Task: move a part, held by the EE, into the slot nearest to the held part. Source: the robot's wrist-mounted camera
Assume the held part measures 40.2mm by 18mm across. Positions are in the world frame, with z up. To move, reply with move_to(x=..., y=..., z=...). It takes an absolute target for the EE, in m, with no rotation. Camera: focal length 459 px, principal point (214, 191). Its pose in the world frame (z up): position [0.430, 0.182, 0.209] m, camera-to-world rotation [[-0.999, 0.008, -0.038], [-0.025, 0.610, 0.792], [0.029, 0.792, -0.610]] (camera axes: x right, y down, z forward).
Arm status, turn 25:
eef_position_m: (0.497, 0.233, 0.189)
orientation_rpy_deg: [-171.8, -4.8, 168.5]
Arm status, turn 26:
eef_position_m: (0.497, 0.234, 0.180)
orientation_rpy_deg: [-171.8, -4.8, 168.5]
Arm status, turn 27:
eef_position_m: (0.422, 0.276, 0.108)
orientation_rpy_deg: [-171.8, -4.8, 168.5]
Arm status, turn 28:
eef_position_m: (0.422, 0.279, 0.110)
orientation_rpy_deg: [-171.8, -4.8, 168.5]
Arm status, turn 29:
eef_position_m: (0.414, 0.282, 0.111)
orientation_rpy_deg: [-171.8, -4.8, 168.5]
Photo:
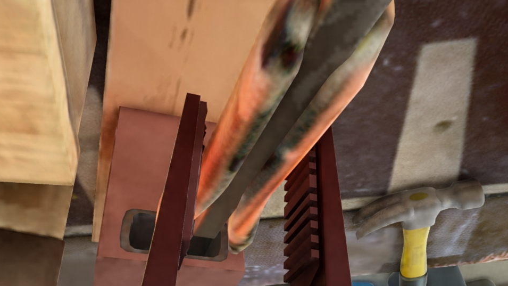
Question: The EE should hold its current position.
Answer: move_to(x=0.414, y=0.282, z=0.111)

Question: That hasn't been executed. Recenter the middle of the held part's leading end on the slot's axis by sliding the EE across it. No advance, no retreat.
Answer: move_to(x=0.422, y=0.280, z=0.108)
